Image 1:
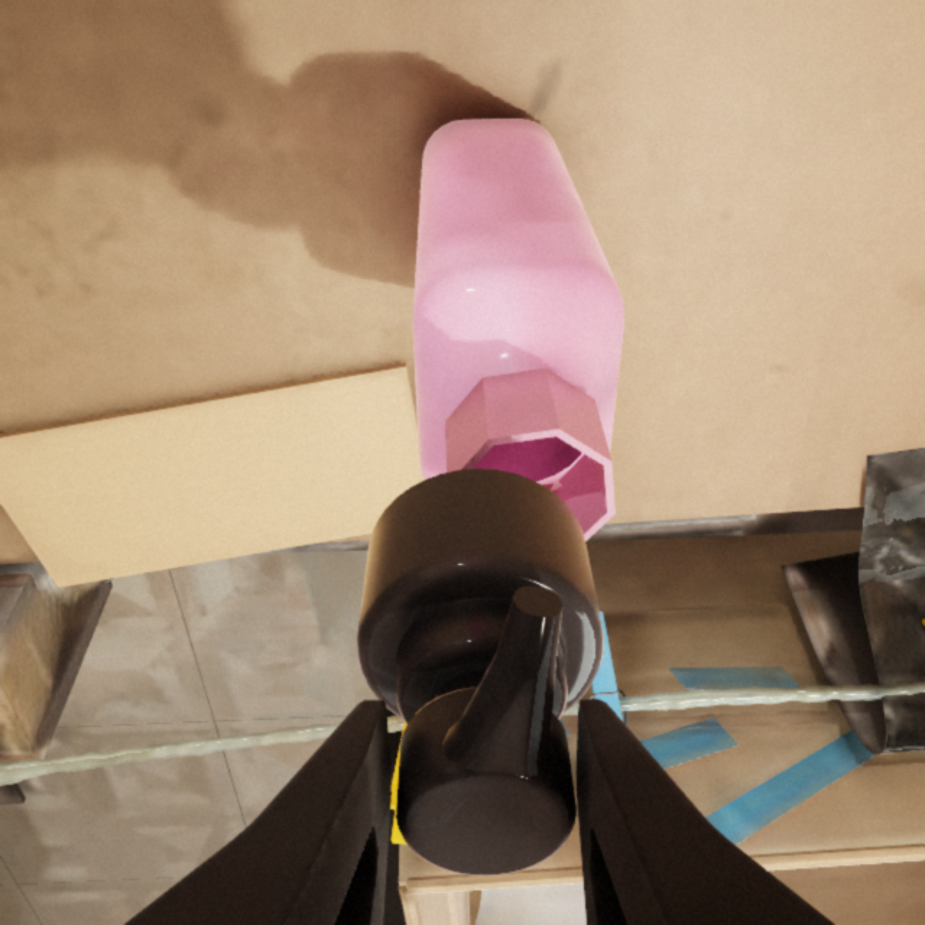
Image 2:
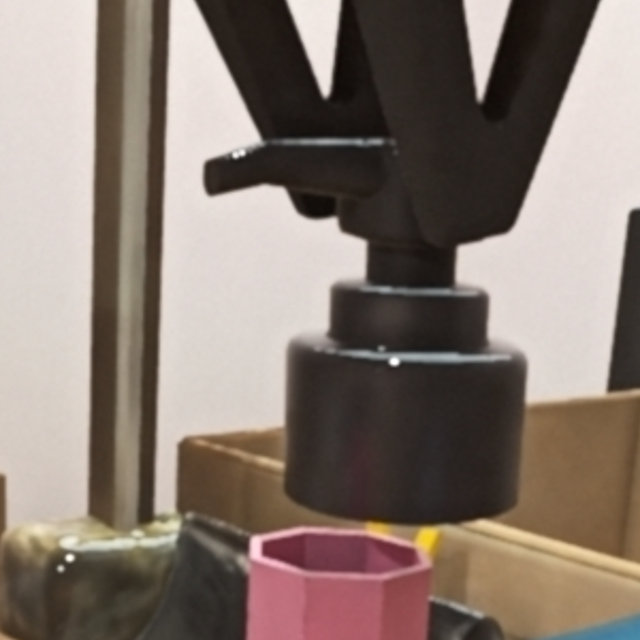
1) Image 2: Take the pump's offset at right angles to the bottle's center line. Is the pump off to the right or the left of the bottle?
It's off to the right.
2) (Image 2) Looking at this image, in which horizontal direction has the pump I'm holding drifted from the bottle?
To the right.
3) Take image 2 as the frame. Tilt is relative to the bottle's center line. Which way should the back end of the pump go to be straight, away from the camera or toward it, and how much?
Away from the camera, 3 degrees.
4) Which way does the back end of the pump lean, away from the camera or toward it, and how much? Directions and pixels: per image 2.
Toward the camera, 3 degrees.
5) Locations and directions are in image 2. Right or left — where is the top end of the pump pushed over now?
It is pushed over to the left.
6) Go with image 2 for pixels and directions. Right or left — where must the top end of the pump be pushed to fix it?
It must be pushed to the right.
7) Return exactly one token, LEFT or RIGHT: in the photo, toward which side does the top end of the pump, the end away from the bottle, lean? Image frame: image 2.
LEFT
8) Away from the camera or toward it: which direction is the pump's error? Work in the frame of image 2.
Toward the camera.
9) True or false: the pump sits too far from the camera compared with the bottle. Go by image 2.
False
